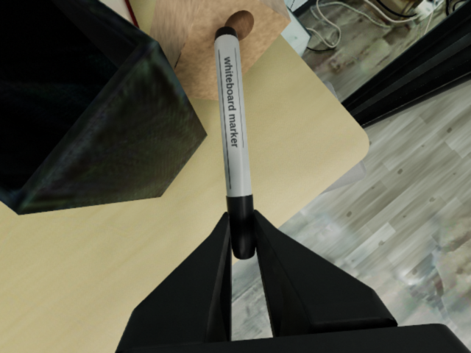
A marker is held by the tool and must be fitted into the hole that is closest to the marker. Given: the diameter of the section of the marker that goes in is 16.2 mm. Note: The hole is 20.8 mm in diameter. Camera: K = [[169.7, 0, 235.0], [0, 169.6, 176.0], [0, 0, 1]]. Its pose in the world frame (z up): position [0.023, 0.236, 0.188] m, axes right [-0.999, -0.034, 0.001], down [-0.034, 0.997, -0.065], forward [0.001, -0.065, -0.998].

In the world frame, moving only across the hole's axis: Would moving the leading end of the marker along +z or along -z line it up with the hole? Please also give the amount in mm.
-z, 0.8 mm
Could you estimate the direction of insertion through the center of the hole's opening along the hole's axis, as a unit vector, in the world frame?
[0.34, -0.94, 0.00]
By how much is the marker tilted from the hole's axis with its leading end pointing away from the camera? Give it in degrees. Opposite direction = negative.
0
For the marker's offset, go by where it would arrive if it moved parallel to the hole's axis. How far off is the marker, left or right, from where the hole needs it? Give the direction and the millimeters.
9.3 mm left
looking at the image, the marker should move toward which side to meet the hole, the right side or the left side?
the right side
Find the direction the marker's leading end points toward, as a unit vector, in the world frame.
[0.12, -0.99, 0.06]
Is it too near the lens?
Yes
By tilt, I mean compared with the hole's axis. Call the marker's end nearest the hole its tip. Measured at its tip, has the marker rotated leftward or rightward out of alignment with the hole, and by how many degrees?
Rightward, 13°
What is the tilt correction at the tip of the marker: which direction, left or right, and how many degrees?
Left, 13°
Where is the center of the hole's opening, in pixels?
(238, 27)
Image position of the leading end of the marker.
(225, 34)
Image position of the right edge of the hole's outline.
(253, 18)
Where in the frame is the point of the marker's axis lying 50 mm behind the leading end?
(232, 111)
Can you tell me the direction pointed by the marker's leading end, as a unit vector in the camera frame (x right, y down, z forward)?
[-0.08, -1.00, 0.00]
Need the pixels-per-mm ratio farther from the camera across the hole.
1.3
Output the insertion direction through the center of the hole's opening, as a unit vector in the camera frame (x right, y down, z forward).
[-0.31, -0.95, 0.06]
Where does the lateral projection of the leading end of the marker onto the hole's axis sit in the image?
(240, 31)
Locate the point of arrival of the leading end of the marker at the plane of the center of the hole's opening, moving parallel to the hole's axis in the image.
(224, 30)
